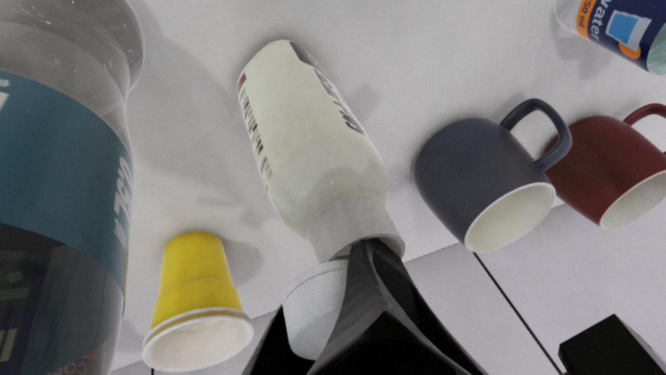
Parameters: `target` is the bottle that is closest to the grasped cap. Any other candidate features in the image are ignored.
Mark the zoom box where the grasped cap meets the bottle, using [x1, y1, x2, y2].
[230, 135, 470, 375]
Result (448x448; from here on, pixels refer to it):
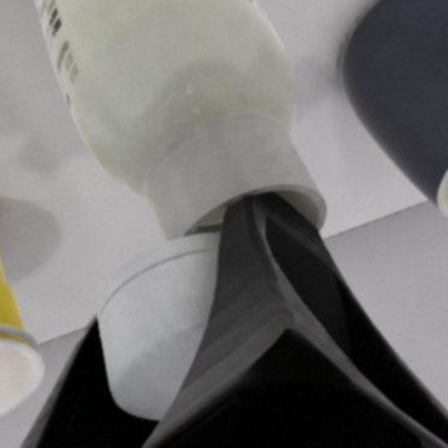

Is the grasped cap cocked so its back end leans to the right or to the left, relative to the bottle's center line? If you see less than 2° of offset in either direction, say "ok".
left

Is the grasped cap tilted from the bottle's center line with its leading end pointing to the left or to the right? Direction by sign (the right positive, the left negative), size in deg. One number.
4

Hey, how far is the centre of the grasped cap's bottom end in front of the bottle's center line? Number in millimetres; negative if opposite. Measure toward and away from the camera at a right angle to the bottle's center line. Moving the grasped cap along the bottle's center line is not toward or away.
-5.8

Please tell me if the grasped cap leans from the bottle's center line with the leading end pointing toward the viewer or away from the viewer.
away

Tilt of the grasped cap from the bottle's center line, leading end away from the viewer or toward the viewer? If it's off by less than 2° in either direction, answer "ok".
away

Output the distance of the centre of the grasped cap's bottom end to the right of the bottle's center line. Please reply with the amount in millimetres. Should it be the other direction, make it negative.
-15.6

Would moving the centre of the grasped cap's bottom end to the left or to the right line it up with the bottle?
right
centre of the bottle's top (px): [251, 238]
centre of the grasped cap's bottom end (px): [191, 293]
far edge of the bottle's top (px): [263, 275]
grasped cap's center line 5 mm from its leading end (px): [197, 315]
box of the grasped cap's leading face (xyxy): [96, 232, 281, 345]
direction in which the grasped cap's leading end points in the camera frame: [-0.23, -0.64, 0.73]
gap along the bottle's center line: 2.9 mm
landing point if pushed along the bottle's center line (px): [186, 281]
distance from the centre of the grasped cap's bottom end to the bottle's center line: 16.7 mm
